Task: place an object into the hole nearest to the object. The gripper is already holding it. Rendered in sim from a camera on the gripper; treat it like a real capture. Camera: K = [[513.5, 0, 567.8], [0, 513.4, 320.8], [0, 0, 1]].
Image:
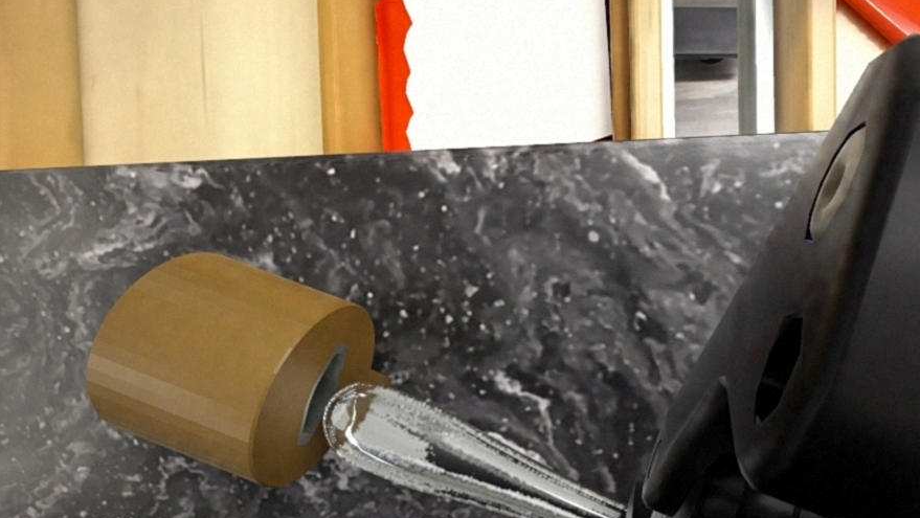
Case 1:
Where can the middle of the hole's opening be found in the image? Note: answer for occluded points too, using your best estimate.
(323, 393)

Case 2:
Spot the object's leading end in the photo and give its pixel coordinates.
(327, 407)

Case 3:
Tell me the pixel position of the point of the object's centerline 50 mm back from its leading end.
(513, 483)

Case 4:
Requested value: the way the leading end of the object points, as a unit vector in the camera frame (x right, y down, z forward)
[-0.93, -0.33, 0.16]

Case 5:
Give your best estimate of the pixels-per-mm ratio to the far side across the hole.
1.8

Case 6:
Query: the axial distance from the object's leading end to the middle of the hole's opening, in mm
1.8 mm

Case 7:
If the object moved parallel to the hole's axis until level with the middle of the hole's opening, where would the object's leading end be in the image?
(321, 404)

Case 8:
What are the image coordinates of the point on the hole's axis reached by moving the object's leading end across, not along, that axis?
(329, 396)

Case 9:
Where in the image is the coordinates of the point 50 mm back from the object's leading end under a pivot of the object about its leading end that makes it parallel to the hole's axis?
(517, 479)

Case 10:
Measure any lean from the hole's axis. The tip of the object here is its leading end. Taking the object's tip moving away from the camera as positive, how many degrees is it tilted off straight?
5°

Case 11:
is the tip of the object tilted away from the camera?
yes

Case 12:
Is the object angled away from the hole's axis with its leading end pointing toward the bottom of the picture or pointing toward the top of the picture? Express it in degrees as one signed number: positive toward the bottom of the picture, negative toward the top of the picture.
-1

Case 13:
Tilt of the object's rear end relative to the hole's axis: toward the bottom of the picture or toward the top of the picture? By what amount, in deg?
Down, 1°

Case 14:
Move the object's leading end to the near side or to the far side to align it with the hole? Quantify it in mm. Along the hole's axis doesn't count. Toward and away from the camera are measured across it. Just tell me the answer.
Near side, 1.8 mm

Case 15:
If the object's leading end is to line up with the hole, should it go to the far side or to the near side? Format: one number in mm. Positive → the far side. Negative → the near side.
-1.8
